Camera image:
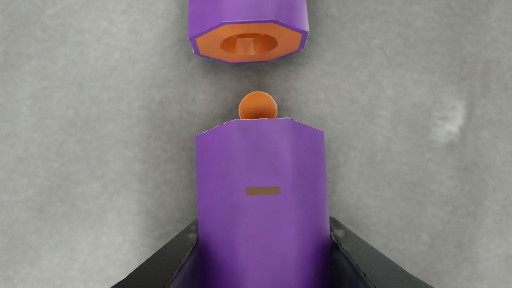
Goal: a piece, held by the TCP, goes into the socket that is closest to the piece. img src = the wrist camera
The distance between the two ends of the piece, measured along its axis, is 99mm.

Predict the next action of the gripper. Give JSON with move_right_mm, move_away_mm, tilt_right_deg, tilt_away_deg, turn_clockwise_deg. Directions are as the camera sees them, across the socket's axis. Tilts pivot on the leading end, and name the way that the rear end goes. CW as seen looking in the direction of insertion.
{"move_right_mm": -1.6, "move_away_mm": 0.7, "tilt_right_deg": 0, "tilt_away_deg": 11, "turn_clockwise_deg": 0}
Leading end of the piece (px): [257, 93]
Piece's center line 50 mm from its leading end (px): [265, 272]
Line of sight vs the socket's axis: 70°
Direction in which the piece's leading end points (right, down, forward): [-0.04, -0.94, 0.34]
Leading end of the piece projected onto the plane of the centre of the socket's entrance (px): [254, 43]
